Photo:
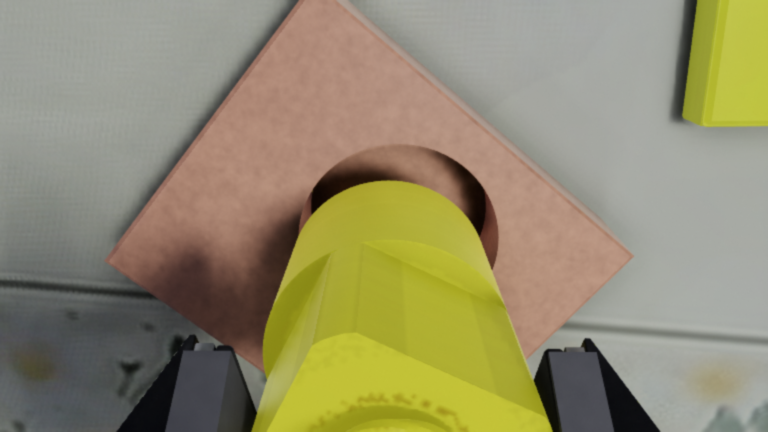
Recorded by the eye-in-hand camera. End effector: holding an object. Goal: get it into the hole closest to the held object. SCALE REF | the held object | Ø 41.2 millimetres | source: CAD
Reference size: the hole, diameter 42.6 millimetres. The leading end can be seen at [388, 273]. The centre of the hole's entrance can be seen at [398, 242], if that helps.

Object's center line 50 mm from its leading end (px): [389, 414]
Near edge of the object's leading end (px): [389, 179]
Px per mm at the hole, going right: 4.7
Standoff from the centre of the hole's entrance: 2.8 mm
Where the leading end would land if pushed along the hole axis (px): [388, 268]
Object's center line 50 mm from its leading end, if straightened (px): [383, 417]
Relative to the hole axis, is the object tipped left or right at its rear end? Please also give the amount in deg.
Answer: Right, 1°
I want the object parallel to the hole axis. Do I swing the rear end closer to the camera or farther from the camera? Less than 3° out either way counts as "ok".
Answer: ok
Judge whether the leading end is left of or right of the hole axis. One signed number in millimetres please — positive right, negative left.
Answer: -2.0
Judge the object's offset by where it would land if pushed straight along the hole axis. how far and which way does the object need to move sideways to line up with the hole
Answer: 2.0 mm right
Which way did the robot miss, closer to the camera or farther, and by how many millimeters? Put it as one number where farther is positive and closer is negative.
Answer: +6.1 mm
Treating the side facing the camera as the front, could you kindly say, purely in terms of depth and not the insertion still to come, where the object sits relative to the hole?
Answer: Behind it
